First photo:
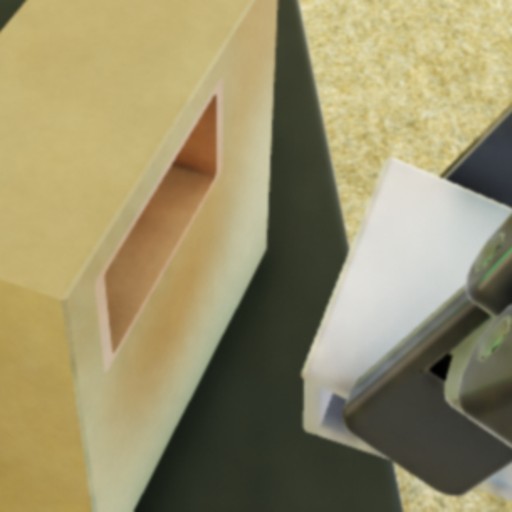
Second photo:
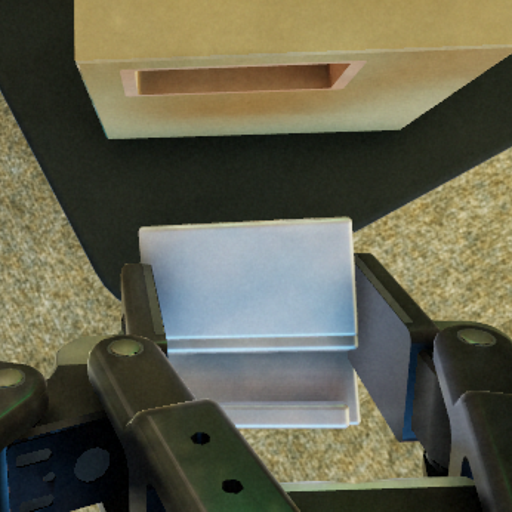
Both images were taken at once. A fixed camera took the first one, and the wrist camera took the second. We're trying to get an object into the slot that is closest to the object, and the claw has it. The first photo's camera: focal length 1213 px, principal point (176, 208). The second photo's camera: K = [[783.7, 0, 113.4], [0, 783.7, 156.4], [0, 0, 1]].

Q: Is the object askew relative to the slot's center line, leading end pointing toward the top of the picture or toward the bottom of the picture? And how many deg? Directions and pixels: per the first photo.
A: down, 1 degree
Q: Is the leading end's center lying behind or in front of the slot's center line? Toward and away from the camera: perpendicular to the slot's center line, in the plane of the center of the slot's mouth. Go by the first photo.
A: behind
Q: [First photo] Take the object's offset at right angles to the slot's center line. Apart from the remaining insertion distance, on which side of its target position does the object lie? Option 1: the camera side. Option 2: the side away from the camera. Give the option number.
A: 2
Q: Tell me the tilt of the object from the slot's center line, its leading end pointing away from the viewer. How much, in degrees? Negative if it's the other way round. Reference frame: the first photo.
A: 0
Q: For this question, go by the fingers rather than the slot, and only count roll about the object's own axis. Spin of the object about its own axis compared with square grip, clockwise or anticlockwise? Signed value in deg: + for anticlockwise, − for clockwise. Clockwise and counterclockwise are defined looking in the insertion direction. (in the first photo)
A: 12
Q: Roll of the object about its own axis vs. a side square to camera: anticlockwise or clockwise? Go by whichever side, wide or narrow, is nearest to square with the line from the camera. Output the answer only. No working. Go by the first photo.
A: clockwise
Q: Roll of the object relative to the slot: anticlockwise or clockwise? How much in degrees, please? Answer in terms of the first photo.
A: anticlockwise, 7 degrees
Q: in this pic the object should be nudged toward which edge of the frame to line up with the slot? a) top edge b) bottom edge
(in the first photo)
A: a
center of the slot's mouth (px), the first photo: (166, 219)
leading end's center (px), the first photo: (343, 289)
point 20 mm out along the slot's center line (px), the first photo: (279, 254)
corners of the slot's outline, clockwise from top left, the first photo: (216, 91), (216, 175), (112, 356), (104, 274)
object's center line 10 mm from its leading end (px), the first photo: (403, 307)
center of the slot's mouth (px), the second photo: (237, 80)
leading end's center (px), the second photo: (243, 224)
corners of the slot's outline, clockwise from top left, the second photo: (134, 70), (351, 62), (330, 88), (138, 95)
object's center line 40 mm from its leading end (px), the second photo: (255, 418)
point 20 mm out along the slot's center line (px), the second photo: (241, 171)
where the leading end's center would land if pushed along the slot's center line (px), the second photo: (237, 84)
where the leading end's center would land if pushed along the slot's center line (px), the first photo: (167, 234)
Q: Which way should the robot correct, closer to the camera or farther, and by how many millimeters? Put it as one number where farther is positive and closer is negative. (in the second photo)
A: -3.9 mm
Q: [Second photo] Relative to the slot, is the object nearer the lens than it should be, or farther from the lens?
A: Farther
